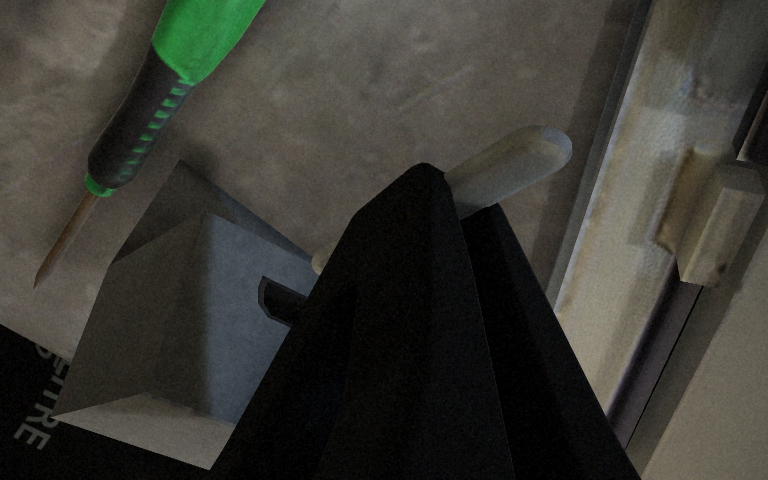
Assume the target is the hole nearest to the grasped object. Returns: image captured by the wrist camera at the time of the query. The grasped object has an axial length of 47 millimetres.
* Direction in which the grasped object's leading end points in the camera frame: [-0.53, 0.30, 0.79]
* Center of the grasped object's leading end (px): (322,274)
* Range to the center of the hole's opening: 12.4 cm
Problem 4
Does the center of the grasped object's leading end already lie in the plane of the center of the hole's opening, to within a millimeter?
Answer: No
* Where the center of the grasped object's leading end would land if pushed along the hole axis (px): (282,289)
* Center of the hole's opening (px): (288,306)
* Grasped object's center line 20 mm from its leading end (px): (402,229)
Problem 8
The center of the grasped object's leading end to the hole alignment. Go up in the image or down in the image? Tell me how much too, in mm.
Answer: Down, 2.6 mm
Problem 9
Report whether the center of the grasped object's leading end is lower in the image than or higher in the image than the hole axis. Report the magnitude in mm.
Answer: Higher, 2.6 mm
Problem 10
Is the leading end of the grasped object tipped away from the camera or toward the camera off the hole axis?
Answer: Away
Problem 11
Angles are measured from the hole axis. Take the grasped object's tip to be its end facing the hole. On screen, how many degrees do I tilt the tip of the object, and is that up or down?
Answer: 5°, up
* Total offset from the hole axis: 2.7 mm
